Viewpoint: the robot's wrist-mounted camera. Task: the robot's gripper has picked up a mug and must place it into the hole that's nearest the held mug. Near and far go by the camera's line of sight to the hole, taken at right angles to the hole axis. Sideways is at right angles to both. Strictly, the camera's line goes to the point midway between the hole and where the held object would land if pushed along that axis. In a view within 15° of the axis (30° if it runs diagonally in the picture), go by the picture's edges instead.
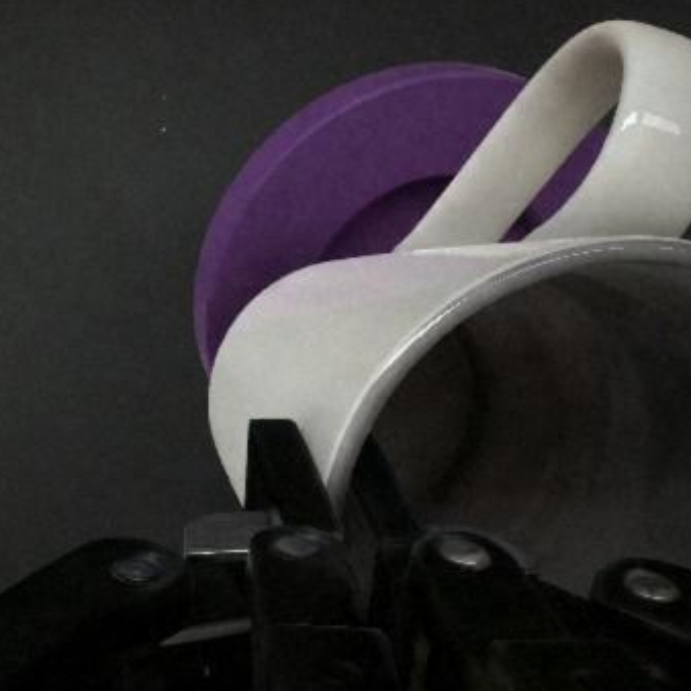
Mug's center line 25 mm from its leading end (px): (378, 416)
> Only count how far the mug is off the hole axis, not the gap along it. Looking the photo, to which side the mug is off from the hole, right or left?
Left
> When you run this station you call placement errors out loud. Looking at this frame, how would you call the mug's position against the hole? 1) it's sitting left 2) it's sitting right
1
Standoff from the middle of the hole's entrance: 28.3 mm
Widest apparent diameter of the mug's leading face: 281 px
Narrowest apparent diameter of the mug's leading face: 270 px
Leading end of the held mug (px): (346, 398)
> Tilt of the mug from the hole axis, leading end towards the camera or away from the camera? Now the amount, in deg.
17 degrees away
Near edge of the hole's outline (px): (350, 217)
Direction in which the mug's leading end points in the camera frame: [-0.04, -0.10, 0.99]
